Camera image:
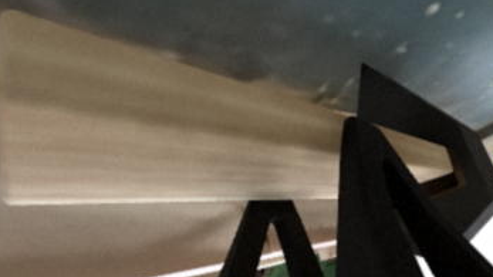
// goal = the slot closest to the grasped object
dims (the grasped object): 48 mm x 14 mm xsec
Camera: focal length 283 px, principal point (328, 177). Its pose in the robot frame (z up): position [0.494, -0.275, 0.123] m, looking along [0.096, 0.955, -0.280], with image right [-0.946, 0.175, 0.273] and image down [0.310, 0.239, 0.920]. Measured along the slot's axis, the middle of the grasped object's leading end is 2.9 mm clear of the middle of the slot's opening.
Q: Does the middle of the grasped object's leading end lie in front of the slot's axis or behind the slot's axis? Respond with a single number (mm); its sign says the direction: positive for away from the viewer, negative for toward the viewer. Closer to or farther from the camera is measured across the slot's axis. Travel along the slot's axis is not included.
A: -0.8

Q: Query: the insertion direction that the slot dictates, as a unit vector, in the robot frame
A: [-0.56, 0.83, 0.00]

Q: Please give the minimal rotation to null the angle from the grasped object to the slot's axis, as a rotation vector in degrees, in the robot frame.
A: [-1, -1, 0]

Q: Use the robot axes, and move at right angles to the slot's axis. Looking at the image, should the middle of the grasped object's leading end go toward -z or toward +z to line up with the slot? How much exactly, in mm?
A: 6.5 mm +z

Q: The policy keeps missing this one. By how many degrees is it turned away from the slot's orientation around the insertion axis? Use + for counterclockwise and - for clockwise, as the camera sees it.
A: -4°

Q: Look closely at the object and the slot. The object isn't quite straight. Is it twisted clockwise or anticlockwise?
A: clockwise

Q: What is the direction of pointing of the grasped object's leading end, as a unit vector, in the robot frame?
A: [-0.56, 0.83, 0.02]

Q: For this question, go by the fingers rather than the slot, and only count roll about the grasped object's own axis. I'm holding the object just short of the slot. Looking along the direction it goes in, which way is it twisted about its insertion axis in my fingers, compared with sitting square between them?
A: Clockwise

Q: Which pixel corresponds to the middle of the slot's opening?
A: (408, 187)

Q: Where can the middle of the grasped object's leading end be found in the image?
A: (408, 174)

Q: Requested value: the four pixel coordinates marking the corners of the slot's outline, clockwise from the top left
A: (368, 189), (445, 153), (459, 185), (377, 216)

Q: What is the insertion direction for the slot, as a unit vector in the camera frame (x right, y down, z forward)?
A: [0.67, 0.02, 0.74]

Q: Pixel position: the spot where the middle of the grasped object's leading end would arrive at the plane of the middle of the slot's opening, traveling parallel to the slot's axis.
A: (410, 174)

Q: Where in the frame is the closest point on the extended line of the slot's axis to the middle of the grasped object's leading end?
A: (406, 187)
